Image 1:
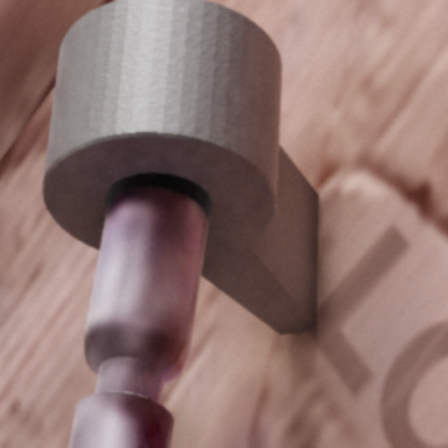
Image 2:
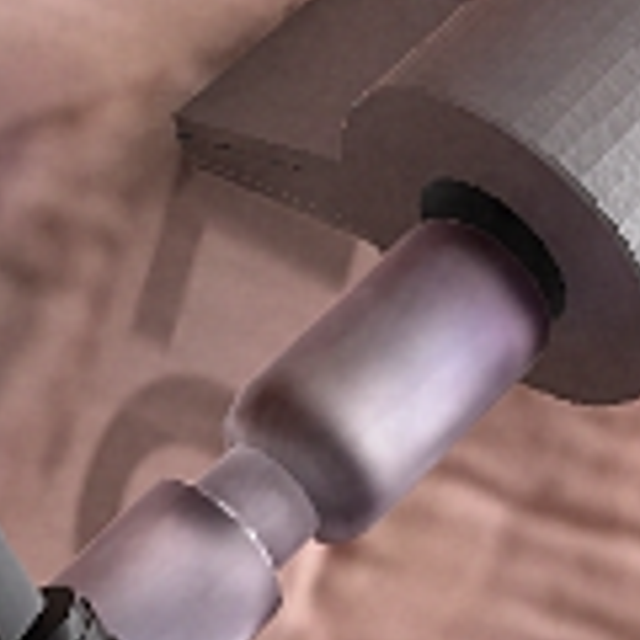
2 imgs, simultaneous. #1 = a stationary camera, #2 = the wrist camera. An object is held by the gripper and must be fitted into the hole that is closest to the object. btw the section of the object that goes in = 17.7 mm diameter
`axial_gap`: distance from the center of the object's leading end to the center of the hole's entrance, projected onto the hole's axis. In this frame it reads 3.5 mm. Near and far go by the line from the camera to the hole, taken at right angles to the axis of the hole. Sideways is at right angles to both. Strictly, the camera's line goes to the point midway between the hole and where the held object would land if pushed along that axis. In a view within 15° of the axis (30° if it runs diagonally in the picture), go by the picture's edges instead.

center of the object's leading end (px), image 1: (158, 214)
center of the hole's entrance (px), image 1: (158, 203)
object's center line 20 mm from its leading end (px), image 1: (141, 312)
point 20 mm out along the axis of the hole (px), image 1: (150, 301)
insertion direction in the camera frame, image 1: [0.07, -0.83, 0.56]
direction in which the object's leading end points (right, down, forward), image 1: [0.13, -0.81, 0.57]
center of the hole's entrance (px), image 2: (491, 252)
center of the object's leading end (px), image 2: (482, 286)
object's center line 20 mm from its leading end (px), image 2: (353, 411)
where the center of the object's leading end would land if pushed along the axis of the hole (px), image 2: (504, 264)
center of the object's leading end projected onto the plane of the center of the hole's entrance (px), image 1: (160, 197)

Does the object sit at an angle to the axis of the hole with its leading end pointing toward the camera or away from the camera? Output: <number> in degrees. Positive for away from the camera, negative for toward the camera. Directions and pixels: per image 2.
+4.0

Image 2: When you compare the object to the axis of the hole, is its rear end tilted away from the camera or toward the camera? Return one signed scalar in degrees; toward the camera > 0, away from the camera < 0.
+4.0

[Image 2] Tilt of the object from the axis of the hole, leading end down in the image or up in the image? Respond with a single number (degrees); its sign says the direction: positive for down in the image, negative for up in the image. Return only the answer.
+0.3

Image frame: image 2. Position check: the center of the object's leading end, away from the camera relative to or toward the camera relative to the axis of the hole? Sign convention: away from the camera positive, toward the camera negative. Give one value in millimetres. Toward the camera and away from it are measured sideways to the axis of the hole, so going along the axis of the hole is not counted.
0
